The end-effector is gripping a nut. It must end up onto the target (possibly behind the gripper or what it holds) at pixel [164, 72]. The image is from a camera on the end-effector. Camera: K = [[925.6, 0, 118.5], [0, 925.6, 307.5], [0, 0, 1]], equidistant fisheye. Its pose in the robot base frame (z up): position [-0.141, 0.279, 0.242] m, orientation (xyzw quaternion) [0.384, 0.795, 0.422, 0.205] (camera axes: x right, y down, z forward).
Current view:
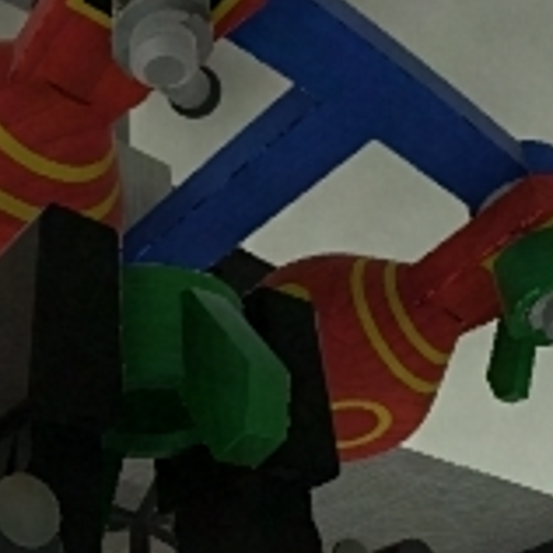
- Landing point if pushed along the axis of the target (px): (141, 125)
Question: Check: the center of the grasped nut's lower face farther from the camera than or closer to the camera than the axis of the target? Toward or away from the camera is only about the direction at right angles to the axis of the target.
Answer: Farther
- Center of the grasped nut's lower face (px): (145, 312)
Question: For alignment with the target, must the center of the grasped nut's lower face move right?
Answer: Yes
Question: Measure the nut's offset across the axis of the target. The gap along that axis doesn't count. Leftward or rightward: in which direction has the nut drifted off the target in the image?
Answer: Leftward
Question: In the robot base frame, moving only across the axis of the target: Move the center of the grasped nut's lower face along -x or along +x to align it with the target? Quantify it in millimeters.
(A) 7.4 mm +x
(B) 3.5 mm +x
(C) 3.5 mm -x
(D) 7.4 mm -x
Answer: D
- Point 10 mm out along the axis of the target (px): (167, 141)
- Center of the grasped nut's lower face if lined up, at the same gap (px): (173, 263)
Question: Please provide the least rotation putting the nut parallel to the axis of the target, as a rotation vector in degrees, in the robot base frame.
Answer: [3, -3, 0]
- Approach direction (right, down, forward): [0.00, -0.83, 0.56]
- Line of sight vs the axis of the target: 41°
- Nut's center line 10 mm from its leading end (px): (148, 412)
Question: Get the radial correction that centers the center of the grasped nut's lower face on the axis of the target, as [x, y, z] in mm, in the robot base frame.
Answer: [-7.4, -3.0, 0.0]
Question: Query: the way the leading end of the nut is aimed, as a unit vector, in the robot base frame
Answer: [-0.05, -0.05, -1.00]
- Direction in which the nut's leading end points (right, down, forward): [-0.01, -0.87, 0.50]
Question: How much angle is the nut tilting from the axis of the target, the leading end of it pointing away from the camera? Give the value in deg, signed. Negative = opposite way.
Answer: -4
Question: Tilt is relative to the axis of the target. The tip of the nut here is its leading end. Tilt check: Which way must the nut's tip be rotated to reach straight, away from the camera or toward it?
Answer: The tip must be rotated 4° away from the camera.
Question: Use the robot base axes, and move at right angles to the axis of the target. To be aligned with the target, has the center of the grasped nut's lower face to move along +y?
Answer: No
